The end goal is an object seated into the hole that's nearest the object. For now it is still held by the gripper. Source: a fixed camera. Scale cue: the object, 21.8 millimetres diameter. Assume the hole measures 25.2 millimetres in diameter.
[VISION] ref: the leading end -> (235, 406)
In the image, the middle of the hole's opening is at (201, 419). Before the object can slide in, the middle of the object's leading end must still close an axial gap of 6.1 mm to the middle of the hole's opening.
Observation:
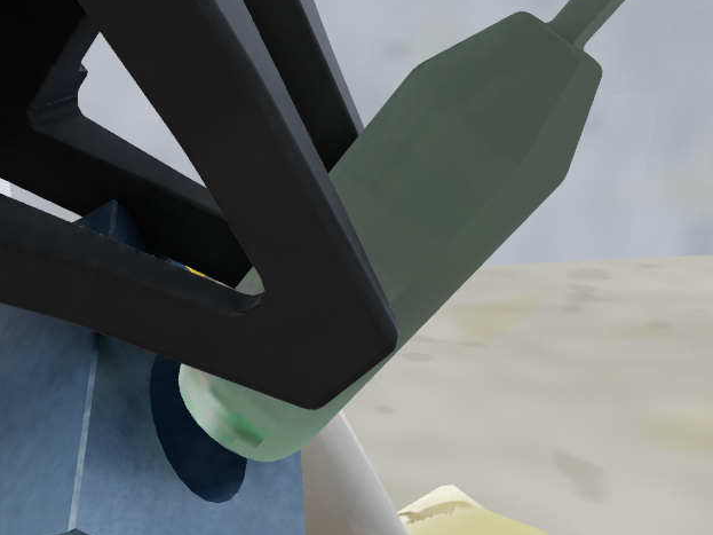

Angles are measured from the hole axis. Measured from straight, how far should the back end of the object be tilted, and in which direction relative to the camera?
10°, away from the camera
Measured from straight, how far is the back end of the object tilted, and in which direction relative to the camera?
10°, toward the camera
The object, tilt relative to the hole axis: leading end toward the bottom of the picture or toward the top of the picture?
down
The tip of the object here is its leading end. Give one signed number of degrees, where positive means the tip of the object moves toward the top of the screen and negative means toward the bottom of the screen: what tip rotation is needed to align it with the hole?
25
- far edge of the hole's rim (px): (239, 407)
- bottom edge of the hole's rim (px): (228, 500)
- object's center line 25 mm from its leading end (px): (344, 285)
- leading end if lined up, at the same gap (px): (235, 408)
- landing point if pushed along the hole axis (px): (201, 417)
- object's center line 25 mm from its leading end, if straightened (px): (401, 353)
